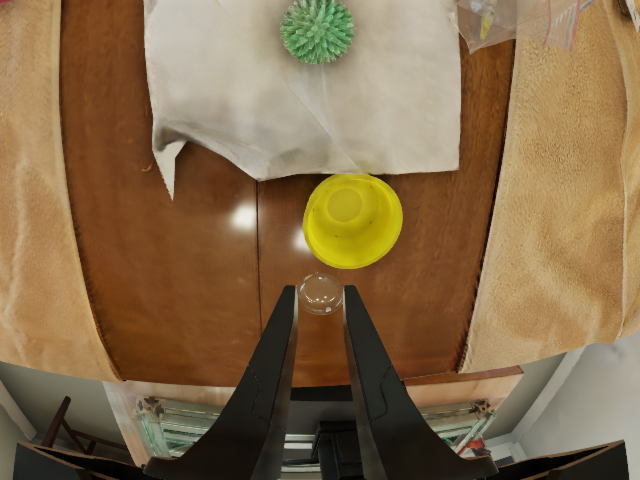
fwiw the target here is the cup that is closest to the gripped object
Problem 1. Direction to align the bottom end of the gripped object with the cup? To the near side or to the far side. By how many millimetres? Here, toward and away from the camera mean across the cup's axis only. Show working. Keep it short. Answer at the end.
Leading end at (320, 290), cup at (354, 225)
Gap along the axis ≈ 66.4 mm
Pushed straight in, it lands at (307, 223)
Its miss has a component of 17.1 px to the near side
Scale that way ≈ 1.6 px/mm
Offset = 17.1 / 1.6 = 10.7 mm
Final answer: Far side, 10.7 mm

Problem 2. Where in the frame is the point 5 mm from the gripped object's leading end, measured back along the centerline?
(320, 297)

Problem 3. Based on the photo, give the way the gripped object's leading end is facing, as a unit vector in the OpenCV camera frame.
[-0.05, -0.43, 0.90]
